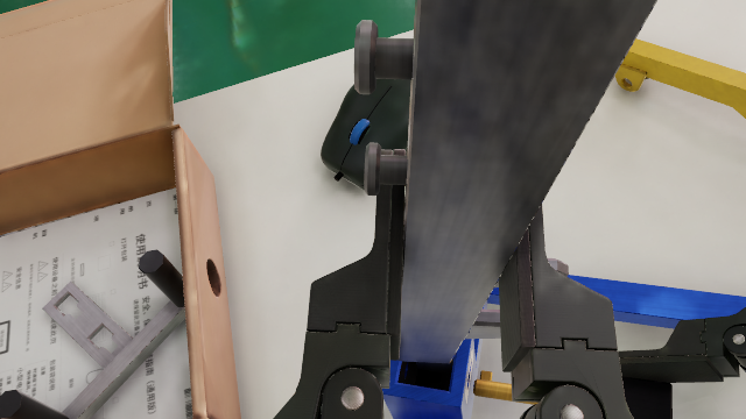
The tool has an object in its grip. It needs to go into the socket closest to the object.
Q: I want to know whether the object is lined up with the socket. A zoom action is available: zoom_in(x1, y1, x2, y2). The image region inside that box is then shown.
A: zoom_in(330, 199, 550, 419)
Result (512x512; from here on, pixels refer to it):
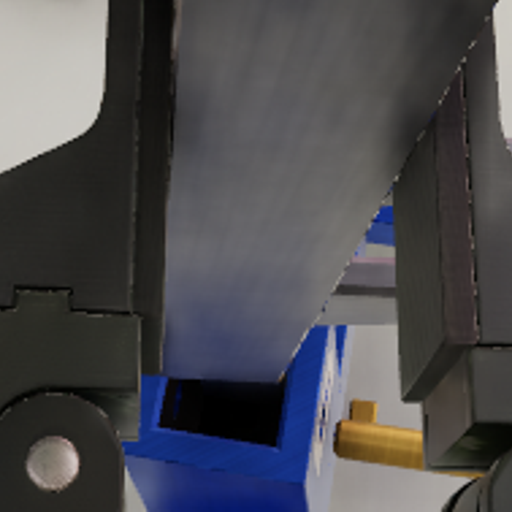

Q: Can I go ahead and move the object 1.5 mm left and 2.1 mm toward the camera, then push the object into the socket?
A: No. Swing the object's back end 5° left and 12° away from the camera, pivoting on its lower end. Roll it 8° clockwise, as seen from its back end. Then make that move, and slide it straight in.
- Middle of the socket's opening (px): (226, 377)
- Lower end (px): (220, 318)
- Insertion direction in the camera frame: [0.15, 0.52, 0.84]
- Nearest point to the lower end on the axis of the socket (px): (214, 332)
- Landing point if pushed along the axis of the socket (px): (231, 364)
